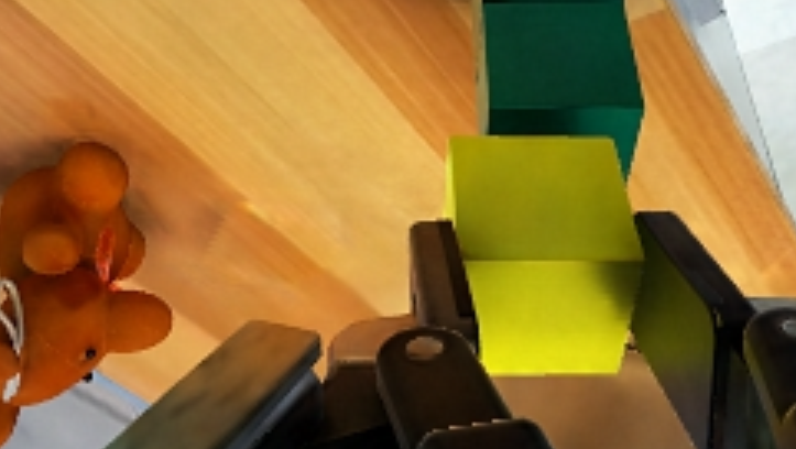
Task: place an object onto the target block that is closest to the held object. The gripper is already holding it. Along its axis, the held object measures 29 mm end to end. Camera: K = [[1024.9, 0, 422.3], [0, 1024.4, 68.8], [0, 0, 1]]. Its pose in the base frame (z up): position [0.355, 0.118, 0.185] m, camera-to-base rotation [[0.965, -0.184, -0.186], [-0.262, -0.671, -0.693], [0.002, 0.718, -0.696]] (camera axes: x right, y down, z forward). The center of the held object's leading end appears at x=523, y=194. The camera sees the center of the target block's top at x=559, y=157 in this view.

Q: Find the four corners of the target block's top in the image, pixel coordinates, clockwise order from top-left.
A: x=488, y=107, x=647, y=107, x=624, y=203, x=480, y=203

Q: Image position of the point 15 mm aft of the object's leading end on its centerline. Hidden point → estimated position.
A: x=533, y=254

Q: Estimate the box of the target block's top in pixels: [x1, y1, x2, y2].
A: [480, 107, 647, 203]

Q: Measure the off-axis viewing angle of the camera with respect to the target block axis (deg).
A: 51

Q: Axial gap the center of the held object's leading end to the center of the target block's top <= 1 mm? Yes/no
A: no

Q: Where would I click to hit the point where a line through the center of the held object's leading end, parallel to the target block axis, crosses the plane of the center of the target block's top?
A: x=519, y=149

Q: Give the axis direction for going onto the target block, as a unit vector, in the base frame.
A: [0.00, 0.00, -1.00]

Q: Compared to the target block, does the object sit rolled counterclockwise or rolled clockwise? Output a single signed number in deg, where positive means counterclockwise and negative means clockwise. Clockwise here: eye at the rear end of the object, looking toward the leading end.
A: -2

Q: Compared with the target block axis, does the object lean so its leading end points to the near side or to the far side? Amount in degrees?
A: 9° to the far side

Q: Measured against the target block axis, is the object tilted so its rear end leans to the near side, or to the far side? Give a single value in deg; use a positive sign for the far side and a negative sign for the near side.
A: -9

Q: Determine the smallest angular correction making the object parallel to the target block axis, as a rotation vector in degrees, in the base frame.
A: [8, -4, 0]

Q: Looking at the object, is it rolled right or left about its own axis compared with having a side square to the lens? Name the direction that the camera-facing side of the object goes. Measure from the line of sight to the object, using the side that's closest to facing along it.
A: right

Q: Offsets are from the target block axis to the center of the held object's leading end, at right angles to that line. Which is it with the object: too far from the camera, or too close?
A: Too close to the camera, 4 mm.

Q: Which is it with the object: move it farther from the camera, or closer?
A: Move it farther from the camera, 4 mm.

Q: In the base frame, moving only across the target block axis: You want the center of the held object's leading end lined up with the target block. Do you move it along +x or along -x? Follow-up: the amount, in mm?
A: 7 mm +x

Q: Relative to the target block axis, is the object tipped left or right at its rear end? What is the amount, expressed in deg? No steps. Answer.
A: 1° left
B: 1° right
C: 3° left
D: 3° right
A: D
